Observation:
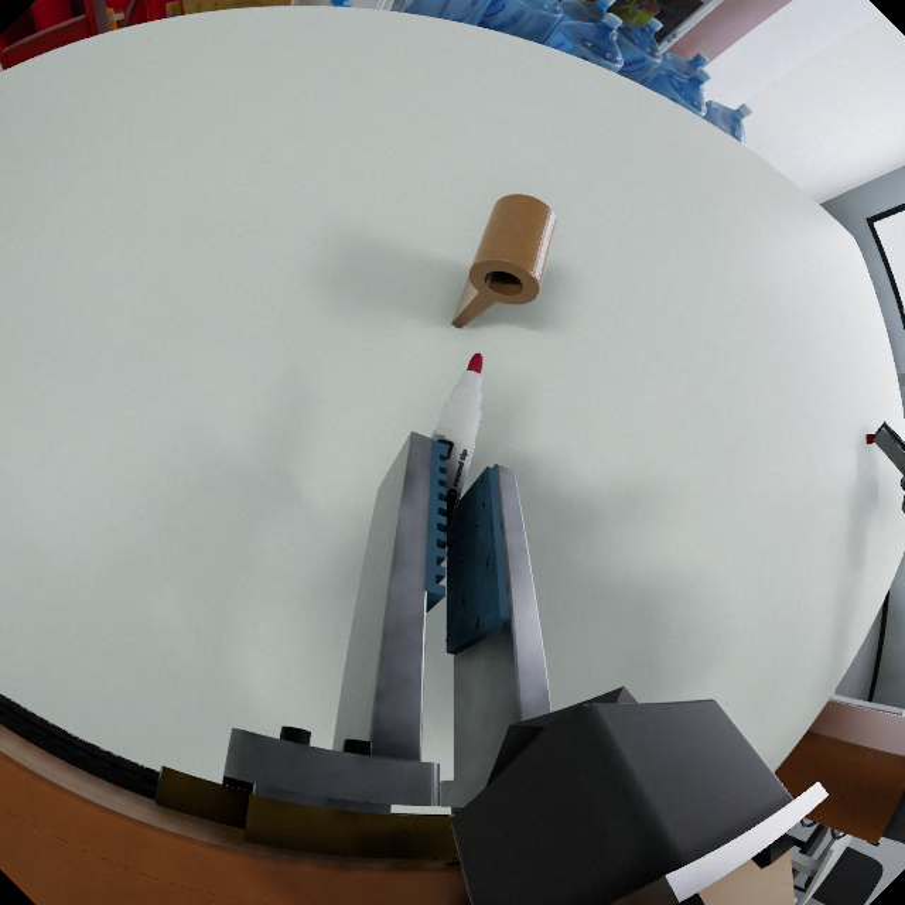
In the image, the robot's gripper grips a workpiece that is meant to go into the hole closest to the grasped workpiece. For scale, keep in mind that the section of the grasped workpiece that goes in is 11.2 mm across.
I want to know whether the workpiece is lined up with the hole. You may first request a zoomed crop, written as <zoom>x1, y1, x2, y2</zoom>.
<zoom>390, 240, 650, 500</zoom>
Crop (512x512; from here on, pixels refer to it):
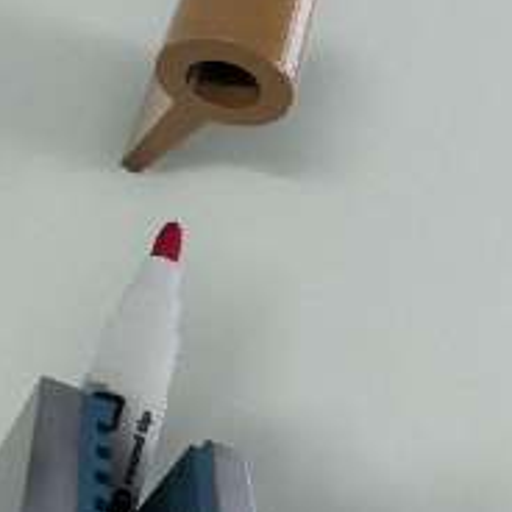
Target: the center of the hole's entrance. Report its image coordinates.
(223, 85)
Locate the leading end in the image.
(174, 222)
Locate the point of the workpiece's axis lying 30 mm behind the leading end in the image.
(118, 409)
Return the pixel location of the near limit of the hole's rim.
(230, 63)
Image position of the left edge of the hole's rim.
(185, 73)
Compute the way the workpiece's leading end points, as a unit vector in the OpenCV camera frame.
[0.28, -0.93, 0.23]
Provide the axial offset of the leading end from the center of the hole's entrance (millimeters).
28.0 mm
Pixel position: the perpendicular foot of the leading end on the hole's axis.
(178, 228)
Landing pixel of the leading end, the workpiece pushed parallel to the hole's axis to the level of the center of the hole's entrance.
(220, 78)
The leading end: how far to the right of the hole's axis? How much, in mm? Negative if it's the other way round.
-0.8
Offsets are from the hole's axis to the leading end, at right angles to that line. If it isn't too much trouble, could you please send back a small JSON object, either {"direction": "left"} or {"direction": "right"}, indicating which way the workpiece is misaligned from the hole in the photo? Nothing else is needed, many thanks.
{"direction": "left"}
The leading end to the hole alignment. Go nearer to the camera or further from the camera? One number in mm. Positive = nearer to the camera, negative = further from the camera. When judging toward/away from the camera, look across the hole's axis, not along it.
-1.6
